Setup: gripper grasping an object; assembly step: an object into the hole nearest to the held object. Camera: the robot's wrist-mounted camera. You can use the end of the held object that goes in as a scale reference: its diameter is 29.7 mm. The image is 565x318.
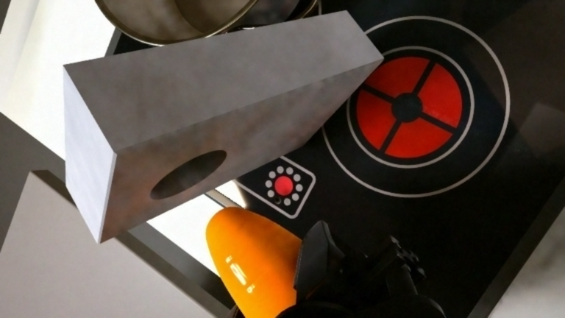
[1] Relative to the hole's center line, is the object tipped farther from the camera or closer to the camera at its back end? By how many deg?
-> 1 deg farther

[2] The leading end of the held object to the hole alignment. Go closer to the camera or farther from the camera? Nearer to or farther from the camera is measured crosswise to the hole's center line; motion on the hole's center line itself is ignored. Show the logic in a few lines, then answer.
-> Leading end at (214, 215), hole at (189, 175)
Gap along the axis ≈ 14.9 mm
Pushed straight in, it lands at (194, 183)
Its miss has a component of 9.3 px farther from the camera
Scale that way ≈ 0.71 px/mm
Offset = 9.3 / 0.71 = 13.1 mm
So: Closer
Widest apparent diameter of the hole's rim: 88 px
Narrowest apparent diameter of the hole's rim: 24 px
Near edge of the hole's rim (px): (182, 164)
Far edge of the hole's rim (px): (195, 184)
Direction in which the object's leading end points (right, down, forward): [-0.71, -0.69, 0.13]
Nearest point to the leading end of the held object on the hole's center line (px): (211, 209)
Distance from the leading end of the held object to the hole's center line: 13.1 mm
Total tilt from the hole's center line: 12 deg
